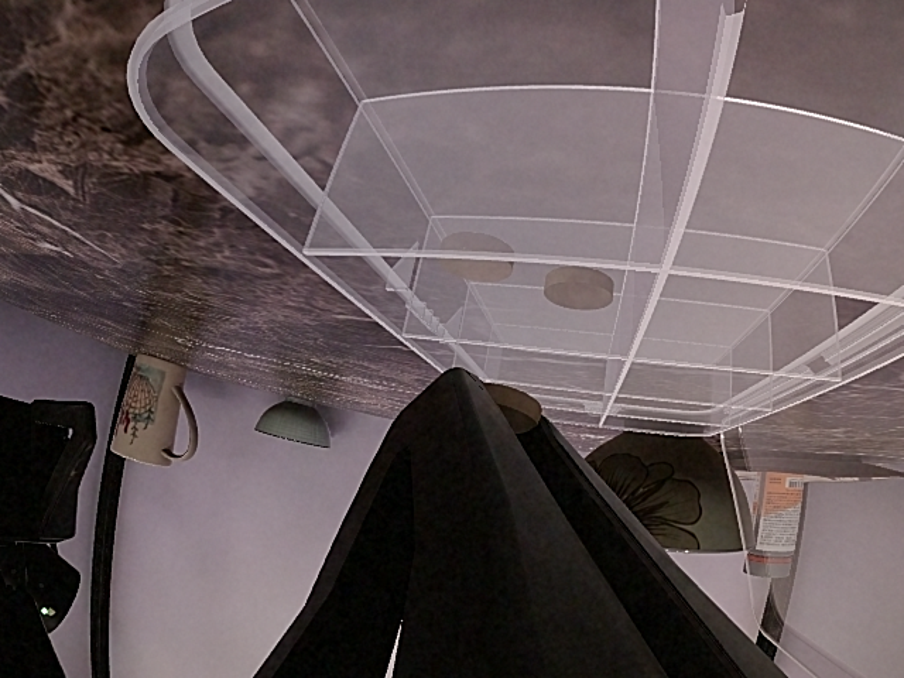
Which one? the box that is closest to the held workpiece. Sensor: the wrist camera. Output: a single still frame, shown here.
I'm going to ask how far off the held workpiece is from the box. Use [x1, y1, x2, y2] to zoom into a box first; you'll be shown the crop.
[280, 160, 720, 600]
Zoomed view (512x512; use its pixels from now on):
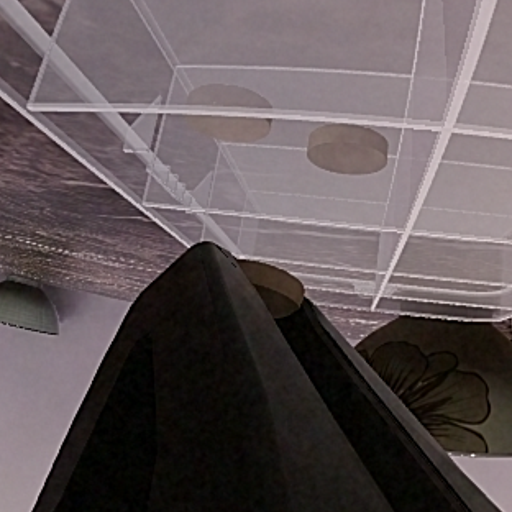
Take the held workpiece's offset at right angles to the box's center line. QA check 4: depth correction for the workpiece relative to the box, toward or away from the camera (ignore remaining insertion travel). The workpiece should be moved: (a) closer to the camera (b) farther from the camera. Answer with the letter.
b
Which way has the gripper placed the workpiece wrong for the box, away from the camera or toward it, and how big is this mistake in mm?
Toward the camera, 2.7 mm.
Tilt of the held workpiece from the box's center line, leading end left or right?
Right
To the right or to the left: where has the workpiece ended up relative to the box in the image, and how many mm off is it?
To the left, 2.1 mm
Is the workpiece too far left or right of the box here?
left
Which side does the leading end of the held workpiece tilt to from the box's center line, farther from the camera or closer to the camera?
Farther
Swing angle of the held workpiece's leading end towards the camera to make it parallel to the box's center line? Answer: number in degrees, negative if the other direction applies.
+13
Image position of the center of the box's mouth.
(281, 244)
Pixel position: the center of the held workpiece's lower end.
(261, 270)
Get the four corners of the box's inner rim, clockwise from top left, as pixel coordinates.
(145, 206), (403, 232), (386, 273), (199, 250)
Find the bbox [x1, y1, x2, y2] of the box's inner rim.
[145, 206, 403, 273]
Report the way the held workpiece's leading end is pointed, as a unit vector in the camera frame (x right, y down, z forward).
[0.28, -0.85, 0.45]
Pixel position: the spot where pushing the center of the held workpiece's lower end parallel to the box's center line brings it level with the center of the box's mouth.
(266, 237)
